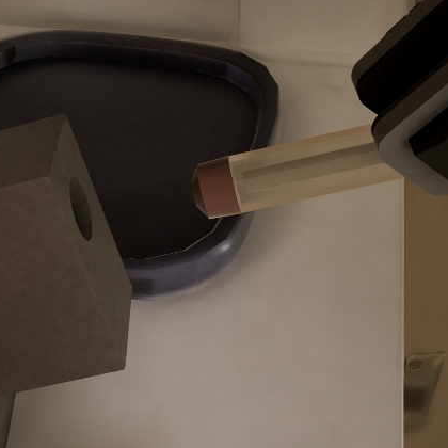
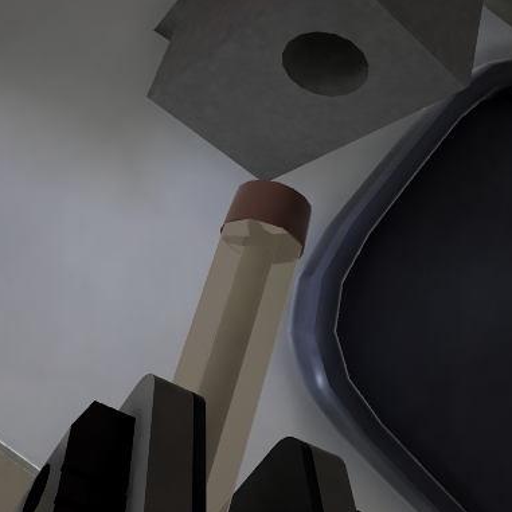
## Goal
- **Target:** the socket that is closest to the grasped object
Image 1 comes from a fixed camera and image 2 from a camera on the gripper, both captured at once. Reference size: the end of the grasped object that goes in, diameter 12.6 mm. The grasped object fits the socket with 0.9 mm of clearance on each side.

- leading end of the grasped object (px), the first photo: [194, 193]
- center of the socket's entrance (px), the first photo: [81, 208]
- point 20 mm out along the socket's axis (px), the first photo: [168, 186]
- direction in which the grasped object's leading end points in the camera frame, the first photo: [-0.96, 0.22, 0.17]
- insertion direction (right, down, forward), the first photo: [-0.95, 0.25, 0.20]
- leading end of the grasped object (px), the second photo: [276, 192]
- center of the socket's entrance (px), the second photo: [324, 65]
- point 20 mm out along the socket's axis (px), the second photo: [298, 160]
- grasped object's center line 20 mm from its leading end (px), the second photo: [241, 307]
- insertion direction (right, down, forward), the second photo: [0.25, -0.84, 0.49]
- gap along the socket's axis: 25.0 mm
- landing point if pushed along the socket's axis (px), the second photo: [311, 73]
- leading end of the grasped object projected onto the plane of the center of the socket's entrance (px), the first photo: [85, 220]

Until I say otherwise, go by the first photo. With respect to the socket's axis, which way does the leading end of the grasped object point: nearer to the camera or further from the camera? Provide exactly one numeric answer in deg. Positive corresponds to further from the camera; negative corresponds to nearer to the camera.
-1.5

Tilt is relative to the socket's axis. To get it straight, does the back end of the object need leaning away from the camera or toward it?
Toward the camera

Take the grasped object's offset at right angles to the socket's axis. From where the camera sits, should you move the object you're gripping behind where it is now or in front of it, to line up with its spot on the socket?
In front

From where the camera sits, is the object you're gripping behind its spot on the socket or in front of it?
Behind
